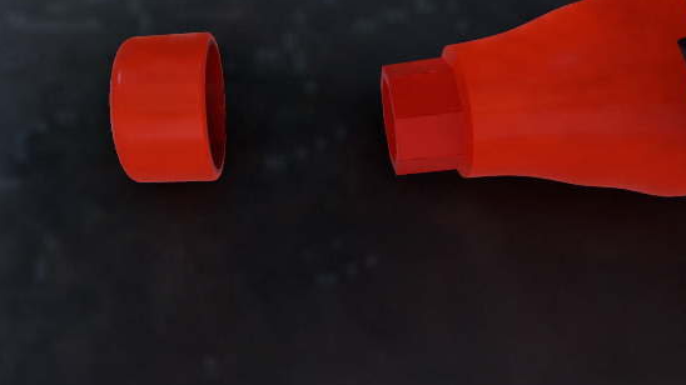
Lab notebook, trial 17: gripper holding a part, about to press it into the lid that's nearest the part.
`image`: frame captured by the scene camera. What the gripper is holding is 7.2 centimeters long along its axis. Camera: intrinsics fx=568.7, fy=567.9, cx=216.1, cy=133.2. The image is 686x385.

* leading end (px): [388, 120]
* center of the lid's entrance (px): [216, 106]
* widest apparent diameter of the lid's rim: 126 px
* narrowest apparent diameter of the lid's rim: 19 px
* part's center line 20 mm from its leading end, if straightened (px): [537, 114]
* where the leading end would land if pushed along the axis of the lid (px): [224, 127]
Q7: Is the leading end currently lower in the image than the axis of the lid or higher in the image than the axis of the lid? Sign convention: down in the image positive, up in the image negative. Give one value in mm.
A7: 3.0
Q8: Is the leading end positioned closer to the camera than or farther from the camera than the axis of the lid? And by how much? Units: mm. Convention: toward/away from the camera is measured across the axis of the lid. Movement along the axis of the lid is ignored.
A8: 7.4 mm farther
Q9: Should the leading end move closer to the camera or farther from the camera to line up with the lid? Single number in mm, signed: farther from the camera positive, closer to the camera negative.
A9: -7.4
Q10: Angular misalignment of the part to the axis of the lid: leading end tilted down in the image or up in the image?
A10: down
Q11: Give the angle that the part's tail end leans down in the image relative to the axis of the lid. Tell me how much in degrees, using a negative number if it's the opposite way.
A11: -5.3
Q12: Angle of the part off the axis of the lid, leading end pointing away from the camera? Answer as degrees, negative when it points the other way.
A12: 2.9
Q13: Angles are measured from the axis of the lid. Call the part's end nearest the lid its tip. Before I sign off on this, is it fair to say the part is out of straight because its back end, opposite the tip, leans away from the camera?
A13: No
